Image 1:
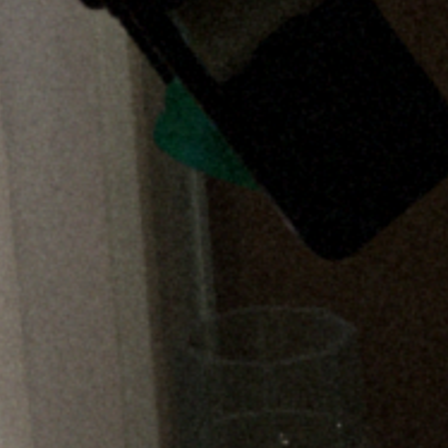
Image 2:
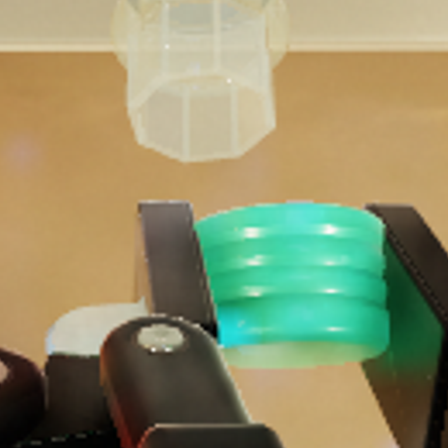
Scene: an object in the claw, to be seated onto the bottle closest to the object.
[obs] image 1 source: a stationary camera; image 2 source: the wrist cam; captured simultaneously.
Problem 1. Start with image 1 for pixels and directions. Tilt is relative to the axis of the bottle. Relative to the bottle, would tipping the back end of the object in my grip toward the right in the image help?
No
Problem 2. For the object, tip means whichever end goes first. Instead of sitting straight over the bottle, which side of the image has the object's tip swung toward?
Left
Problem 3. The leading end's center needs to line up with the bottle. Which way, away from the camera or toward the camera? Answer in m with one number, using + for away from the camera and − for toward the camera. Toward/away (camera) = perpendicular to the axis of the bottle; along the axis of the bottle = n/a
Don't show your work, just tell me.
-0.011
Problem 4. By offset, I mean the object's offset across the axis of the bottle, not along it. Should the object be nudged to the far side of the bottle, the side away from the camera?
No
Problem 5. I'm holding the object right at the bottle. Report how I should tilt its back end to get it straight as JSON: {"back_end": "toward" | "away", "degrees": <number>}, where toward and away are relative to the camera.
{"back_end": "toward", "degrees": 8}
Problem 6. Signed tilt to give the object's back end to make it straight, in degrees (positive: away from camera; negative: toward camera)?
-8°
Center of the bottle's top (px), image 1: [265, 335]
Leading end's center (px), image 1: [262, 173]
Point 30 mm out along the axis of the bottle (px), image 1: [248, 78]
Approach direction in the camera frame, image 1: [0.07, 0.95, 0.29]
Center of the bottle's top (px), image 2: [201, 116]
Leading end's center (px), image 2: [282, 227]
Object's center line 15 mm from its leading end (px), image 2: [288, 340]
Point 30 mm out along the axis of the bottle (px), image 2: [204, 306]
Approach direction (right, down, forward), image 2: [0.04, -0.82, 0.57]
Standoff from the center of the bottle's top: 0.015 m
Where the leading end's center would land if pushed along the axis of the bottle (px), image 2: [277, 135]
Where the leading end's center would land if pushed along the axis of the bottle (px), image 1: [271, 301]
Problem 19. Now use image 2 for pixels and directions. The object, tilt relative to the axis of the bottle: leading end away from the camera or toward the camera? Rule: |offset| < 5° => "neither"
Toward
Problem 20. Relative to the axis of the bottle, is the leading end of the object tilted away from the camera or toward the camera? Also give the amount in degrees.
Toward, 20°
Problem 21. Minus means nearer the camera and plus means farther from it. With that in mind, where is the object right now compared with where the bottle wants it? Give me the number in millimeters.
+5 mm
